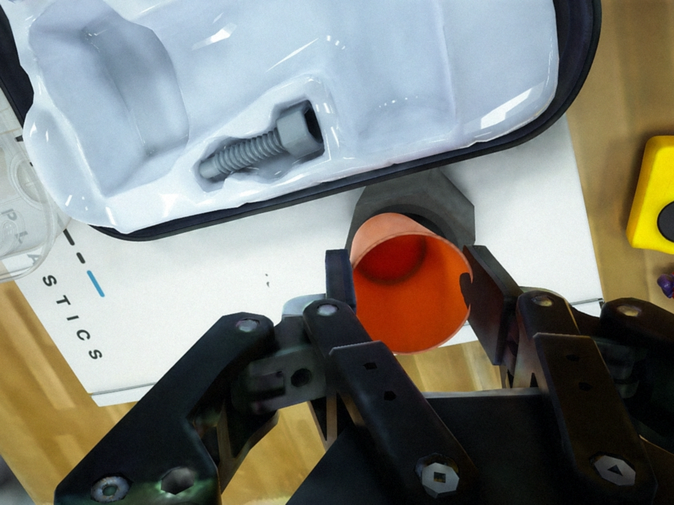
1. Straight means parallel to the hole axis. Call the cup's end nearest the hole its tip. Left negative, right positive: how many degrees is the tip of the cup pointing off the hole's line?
-13°
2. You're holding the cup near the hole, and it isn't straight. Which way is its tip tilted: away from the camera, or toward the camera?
away
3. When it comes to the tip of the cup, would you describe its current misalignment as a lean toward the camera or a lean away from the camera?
Away
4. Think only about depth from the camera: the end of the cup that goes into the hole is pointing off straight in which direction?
Away from the camera
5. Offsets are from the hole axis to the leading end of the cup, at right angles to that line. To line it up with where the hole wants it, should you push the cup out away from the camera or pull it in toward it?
Push out
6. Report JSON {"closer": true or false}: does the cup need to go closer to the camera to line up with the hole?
{"closer": false}
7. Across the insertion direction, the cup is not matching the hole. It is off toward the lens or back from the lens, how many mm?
Toward the lens, 3.6 mm.
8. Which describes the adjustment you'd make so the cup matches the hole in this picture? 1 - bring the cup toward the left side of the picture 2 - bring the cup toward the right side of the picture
2
